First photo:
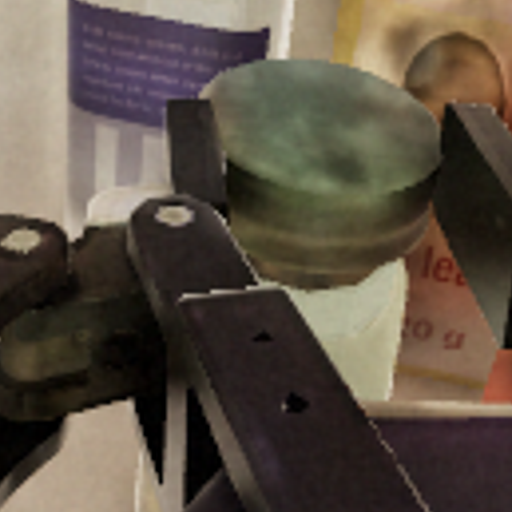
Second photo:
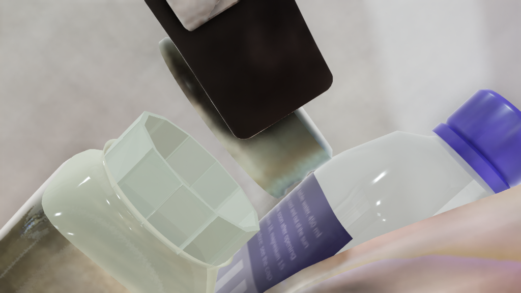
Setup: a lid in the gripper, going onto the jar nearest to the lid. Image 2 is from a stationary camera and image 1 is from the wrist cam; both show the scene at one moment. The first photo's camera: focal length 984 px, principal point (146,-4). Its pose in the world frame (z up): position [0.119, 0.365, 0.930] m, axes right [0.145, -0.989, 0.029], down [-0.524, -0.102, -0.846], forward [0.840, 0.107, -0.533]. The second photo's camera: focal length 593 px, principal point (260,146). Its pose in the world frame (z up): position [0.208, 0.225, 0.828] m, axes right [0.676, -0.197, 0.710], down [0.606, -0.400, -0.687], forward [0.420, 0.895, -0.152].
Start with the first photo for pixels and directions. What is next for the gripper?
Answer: Swing the lid's rear end 8° nearer to the camera, pivoting on its leading end. Move the lid 0.0054 m further from the camera. Then guide it straight on.

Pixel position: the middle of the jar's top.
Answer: (300,218)

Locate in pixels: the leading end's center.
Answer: (304,191)

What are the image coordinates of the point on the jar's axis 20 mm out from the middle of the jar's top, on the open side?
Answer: (313,138)

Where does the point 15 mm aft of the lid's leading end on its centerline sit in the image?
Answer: (316,120)

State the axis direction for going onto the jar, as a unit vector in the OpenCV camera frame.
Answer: [-0.03, 0.85, 0.53]

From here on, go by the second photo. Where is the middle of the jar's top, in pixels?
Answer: (202,170)

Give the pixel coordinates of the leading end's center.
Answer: (221,120)

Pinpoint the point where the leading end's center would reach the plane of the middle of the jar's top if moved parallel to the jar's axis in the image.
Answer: (185,155)

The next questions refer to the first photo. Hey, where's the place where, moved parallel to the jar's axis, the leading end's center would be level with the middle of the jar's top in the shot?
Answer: (297,238)

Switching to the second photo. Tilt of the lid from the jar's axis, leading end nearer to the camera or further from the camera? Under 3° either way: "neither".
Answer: neither
